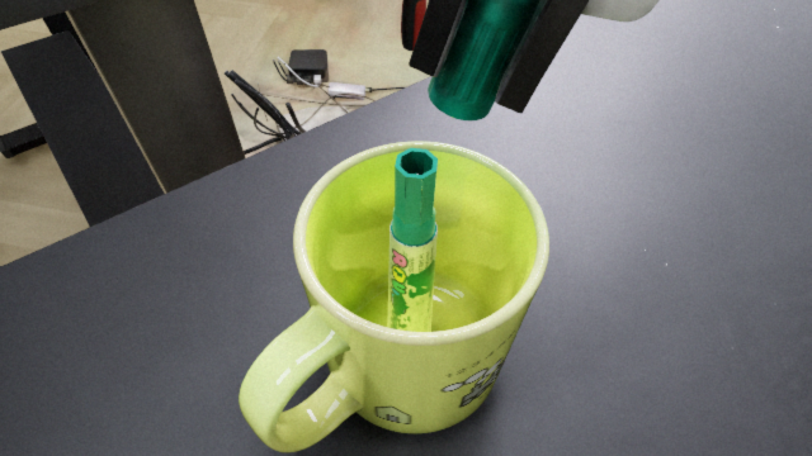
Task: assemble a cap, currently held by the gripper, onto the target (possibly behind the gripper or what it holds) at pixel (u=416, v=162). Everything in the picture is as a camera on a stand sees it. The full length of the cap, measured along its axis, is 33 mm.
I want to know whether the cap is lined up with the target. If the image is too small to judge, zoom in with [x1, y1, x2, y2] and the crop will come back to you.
[300, 0, 580, 280]
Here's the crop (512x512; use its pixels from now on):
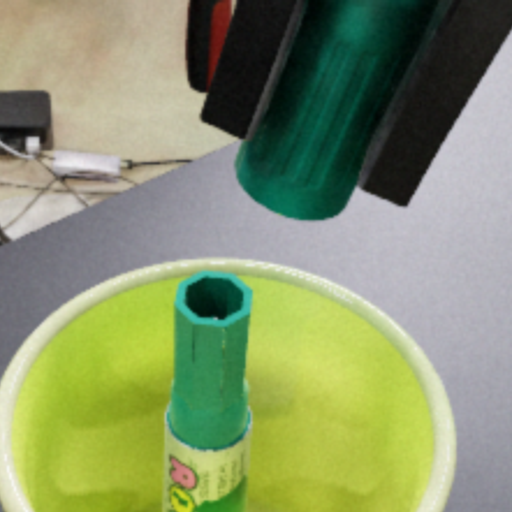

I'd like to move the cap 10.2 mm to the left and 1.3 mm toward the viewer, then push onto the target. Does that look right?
Not yet. Swing the cap's back end 14 deg to the left, pivoting on its leading end. Then make that move, and push it straight on.
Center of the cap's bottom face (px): (291, 179)
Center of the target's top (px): (213, 297)
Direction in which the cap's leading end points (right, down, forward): [-0.25, 0.56, 0.79]
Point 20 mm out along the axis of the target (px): (218, 197)
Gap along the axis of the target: 23.1 mm
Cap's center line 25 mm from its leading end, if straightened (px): (312, 7)
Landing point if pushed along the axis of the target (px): (277, 296)
